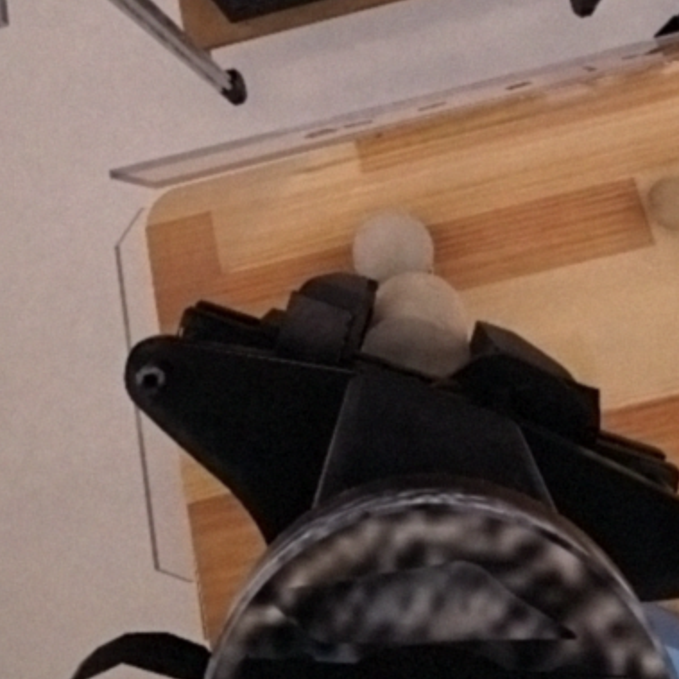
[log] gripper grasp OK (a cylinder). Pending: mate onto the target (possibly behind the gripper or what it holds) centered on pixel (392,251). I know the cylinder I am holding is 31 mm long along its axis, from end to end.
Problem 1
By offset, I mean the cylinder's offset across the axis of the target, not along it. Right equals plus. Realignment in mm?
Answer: -8.6 mm
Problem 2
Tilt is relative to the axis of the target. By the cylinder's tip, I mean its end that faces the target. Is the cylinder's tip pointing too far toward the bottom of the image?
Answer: No
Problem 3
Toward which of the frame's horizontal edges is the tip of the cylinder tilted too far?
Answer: Toward the top edge
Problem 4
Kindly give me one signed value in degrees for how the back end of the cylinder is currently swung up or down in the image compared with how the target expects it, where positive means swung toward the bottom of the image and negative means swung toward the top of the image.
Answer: +20.4°
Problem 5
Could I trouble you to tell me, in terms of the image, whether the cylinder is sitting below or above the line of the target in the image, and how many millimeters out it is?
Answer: Below, 19.5 mm
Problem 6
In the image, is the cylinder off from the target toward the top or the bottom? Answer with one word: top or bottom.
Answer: bottom
